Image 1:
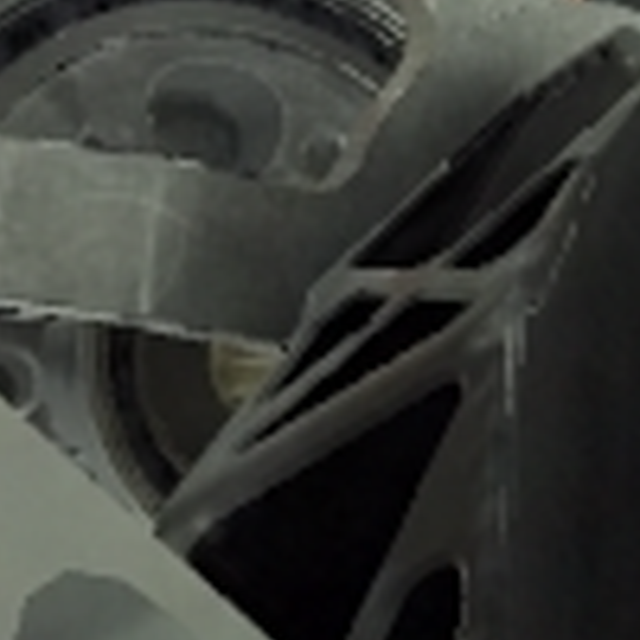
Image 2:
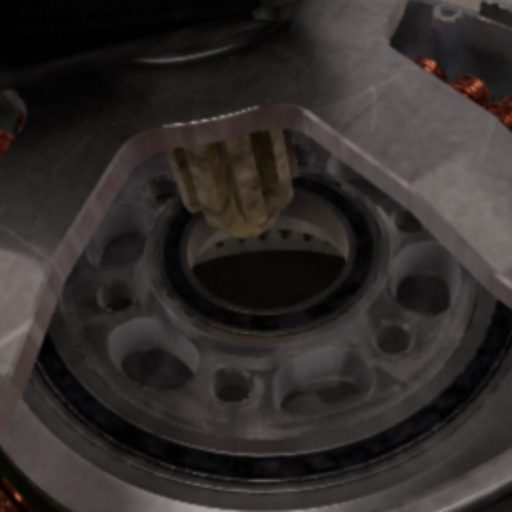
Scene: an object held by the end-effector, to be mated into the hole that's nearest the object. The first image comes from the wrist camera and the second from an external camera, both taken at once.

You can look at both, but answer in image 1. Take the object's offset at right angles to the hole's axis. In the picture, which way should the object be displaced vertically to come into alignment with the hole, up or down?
Down
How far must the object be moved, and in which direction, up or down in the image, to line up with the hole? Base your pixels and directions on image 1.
0.7 mm down
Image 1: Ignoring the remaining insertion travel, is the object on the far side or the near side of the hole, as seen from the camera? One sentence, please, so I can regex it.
It is on the near side.
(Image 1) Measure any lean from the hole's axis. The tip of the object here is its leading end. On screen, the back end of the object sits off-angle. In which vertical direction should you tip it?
Up
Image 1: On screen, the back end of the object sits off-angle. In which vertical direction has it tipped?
Down
